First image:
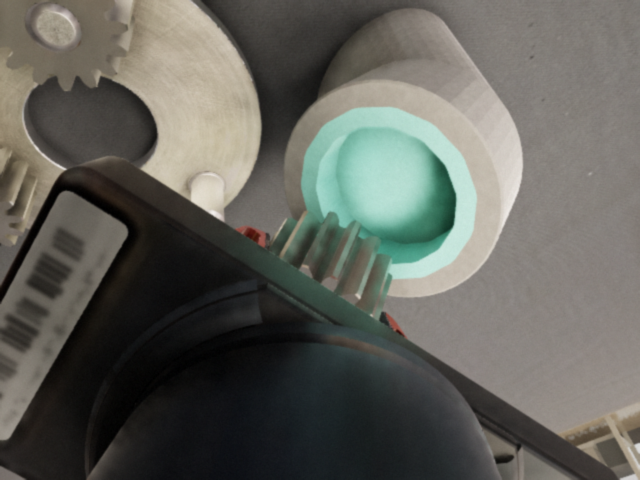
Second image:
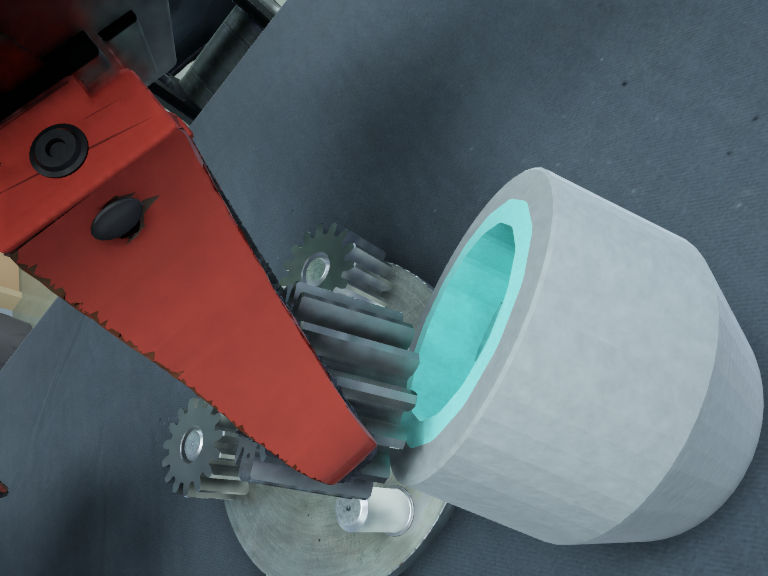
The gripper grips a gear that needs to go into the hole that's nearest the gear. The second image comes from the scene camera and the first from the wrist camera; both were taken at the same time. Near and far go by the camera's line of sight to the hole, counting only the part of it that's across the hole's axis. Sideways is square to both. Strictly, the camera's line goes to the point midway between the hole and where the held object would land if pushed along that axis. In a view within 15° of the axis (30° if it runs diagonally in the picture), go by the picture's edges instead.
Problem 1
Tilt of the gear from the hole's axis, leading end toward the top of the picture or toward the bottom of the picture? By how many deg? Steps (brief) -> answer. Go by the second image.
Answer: Leading end at [374, 402]
10 mm back along its center line: [333, 392]
If it were straight, that would be at [333, 385]
The difference has a component of 6.0 px toward the bottom of the picture
At about 4.58 px/mm, that's 6.0 / 4.58 = 1.3 mm
Its tail end leans asin(1.3 / 10) = 7° that way, so its leading end points toward the top of the picture
So: up, 7°

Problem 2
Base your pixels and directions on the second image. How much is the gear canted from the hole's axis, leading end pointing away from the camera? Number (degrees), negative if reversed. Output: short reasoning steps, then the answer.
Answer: If it were straight, the gear would be seen about 79° from end-on
It's seen about 67° from end-on
Its tail end leans 79 - 67 = 12° nearer to the camera, so its leading end points further from the camera
So: 12

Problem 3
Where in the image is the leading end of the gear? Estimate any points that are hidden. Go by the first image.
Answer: [332, 258]

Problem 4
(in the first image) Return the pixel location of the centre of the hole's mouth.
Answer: [382, 199]

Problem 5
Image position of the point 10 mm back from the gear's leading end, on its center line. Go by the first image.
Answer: [323, 279]

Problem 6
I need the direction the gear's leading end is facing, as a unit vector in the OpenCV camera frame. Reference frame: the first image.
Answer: [0.32, -0.65, 0.69]

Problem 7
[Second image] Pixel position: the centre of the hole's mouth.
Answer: [457, 319]

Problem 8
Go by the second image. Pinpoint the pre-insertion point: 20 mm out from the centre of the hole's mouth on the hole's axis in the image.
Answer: [378, 283]

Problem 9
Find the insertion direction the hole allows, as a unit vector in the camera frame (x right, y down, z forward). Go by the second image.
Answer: [0.90, 0.41, 0.13]

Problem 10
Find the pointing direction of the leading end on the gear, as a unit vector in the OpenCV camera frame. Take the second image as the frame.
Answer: [0.89, 0.28, 0.35]

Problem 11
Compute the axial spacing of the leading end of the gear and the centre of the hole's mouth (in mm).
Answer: 9.7 mm

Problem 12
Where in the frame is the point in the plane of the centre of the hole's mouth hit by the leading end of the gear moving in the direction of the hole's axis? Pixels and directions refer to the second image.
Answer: [412, 418]

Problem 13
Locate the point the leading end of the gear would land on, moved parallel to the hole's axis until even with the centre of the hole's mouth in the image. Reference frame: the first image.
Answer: [344, 245]

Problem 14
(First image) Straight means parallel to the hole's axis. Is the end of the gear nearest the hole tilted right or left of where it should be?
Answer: left

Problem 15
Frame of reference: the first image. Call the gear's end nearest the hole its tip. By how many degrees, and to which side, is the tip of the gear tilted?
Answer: 14° to the left
